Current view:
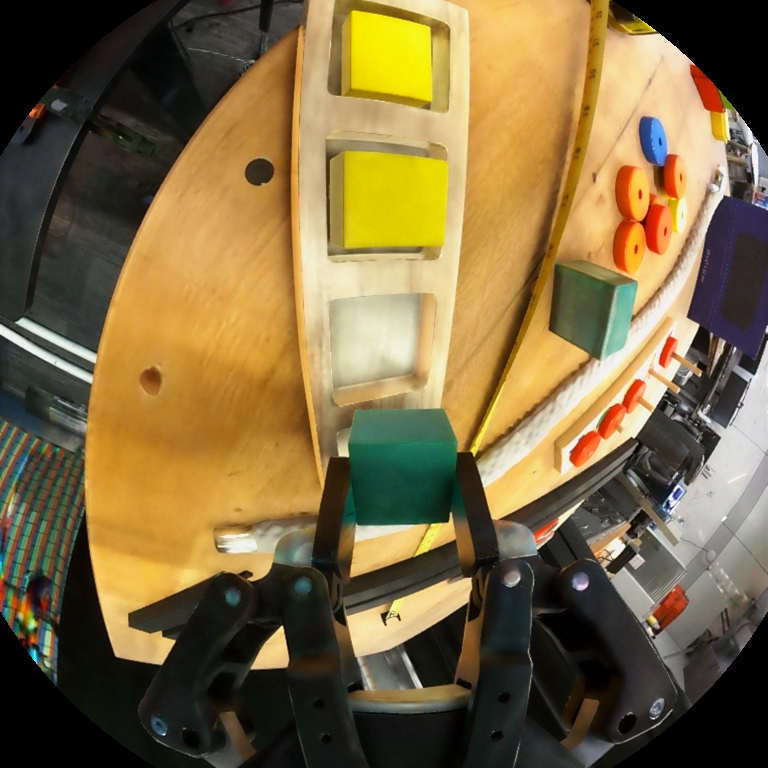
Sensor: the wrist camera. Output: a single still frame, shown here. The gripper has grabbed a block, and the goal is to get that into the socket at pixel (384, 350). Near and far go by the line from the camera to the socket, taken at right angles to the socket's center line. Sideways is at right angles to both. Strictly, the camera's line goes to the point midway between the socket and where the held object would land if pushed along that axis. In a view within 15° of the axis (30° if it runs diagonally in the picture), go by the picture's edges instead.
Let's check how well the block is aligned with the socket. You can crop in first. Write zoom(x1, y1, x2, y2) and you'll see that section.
zoom(240, 240, 610, 610)
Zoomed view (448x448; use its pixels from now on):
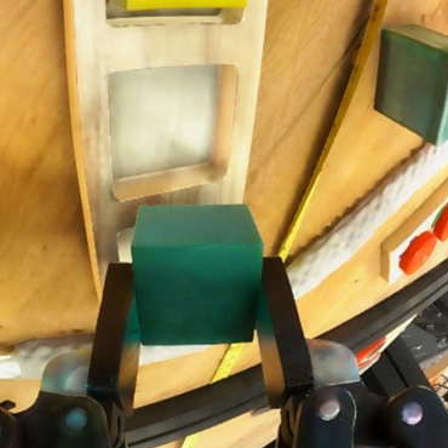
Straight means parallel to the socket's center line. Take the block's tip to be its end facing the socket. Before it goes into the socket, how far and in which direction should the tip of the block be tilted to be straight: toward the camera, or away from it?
23° toward the camera
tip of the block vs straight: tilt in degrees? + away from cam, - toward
+23°
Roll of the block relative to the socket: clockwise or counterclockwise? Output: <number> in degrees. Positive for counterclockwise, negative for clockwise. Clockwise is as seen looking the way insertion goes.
1
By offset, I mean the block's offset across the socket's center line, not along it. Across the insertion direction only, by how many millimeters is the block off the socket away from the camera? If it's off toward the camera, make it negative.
+31.0 mm
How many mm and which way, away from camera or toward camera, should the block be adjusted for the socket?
31.0 mm toward the camera.
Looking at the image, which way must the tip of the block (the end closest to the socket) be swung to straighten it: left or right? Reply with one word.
left
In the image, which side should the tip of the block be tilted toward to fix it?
Left
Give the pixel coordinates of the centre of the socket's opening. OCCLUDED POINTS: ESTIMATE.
(175, 133)
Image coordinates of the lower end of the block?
(194, 253)
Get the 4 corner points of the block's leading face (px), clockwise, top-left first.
(139, 205), (248, 202), (242, 294), (146, 296)
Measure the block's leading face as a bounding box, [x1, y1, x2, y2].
[139, 202, 248, 296]
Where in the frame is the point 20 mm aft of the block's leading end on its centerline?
(197, 292)
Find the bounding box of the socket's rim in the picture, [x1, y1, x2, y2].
[106, 62, 240, 202]
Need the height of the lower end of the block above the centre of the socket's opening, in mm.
13.8 mm
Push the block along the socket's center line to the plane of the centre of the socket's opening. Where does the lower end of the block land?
(177, 226)
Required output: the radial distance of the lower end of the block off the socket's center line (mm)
35.0 mm
